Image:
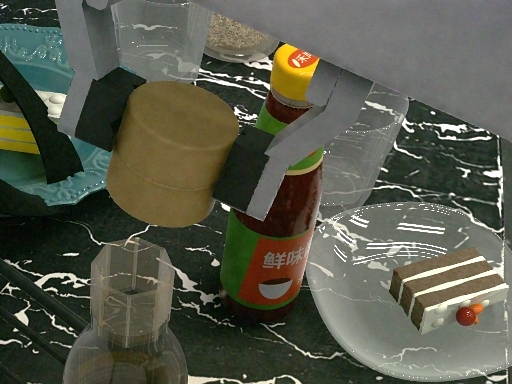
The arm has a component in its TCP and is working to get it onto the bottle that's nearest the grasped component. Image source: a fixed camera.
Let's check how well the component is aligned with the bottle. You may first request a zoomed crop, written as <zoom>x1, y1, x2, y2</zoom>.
<zoom>0, 30, 310, 340</zoom>
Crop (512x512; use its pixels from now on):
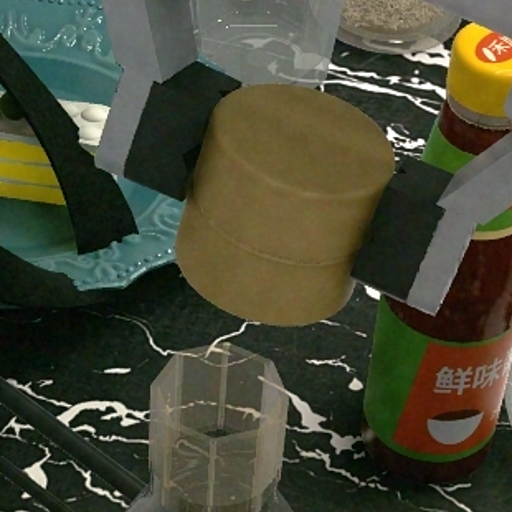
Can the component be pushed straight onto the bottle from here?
Not yet. Tilt the component's top 10° left and 5° to the near side, pivoting on its lower end. Shift the component 6 mm left and 4 mm to the far side. Then slide it straight on.
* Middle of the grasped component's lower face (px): (264, 265)
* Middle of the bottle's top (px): (220, 391)
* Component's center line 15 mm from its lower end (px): (287, 193)
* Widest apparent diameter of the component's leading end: 184 px
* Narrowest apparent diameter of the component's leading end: 113 px
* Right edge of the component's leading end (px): (352, 284)
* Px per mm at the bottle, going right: 5.7
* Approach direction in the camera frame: [-0.12, 0.71, 0.69]
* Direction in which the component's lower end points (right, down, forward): [-0.29, 0.75, 0.59]
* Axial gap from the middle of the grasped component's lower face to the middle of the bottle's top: 35 mm
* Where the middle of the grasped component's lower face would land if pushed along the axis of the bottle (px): (251, 409)
